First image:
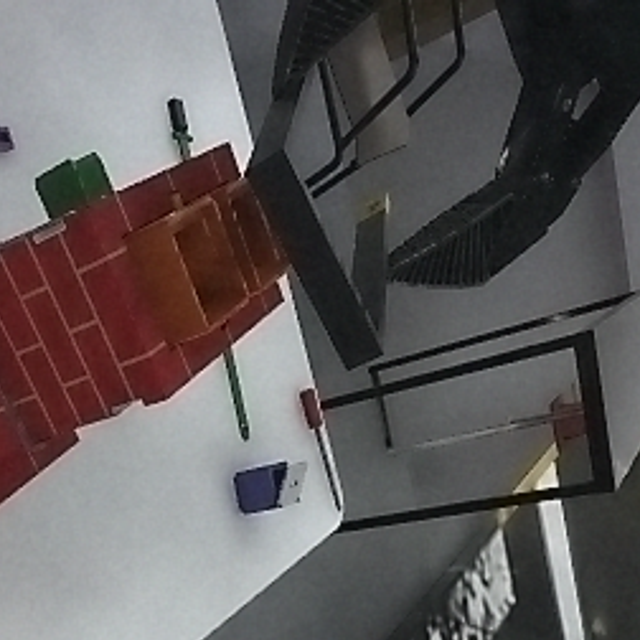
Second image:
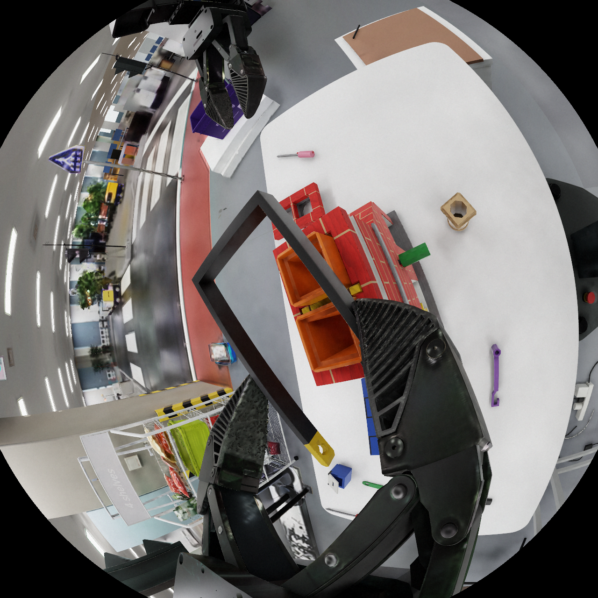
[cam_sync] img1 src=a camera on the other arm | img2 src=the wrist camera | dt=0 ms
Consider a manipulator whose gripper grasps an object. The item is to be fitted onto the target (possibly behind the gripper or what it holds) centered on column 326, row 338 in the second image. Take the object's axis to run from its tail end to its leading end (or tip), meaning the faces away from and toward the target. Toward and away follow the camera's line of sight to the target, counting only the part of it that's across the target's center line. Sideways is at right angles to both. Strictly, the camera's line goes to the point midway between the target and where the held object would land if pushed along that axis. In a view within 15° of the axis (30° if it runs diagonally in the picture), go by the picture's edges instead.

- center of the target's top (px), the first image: (262, 228)

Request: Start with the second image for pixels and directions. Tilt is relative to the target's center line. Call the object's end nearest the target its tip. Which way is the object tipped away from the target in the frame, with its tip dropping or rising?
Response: rising

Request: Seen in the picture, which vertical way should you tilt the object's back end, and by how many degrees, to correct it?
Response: Up, 11°
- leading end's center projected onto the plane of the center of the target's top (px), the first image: (260, 222)
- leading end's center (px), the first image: (315, 198)
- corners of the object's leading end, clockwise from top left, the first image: (289, 54), (362, 214), (347, 372), (243, 173)
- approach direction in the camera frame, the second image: [0.61, -0.05, 0.79]
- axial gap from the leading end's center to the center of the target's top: 25.7 mm

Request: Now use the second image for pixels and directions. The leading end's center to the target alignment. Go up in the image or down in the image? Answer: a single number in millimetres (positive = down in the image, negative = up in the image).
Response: 0.5

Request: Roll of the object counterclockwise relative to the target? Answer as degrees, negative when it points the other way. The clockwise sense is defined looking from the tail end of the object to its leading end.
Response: 13

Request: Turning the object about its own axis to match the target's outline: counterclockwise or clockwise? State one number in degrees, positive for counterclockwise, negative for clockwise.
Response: -13

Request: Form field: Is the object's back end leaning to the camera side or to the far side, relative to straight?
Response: The back end leans 6° to the camera side.

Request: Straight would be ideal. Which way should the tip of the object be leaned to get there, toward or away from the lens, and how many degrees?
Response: Toward the lens, 6°
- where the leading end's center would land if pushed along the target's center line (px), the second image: (329, 336)
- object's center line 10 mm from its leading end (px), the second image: (298, 351)
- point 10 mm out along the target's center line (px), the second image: (318, 341)
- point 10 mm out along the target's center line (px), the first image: (283, 219)

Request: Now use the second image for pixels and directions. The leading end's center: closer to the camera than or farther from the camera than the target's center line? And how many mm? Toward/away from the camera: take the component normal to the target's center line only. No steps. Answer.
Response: 2.6 mm closer

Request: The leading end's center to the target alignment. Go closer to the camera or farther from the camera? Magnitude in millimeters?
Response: 2.6 mm farther
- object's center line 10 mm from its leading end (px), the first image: (338, 184)
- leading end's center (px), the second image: (306, 344)

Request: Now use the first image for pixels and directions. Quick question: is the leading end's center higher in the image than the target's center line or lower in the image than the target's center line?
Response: higher

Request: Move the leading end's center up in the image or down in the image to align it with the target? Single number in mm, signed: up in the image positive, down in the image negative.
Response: -2.6
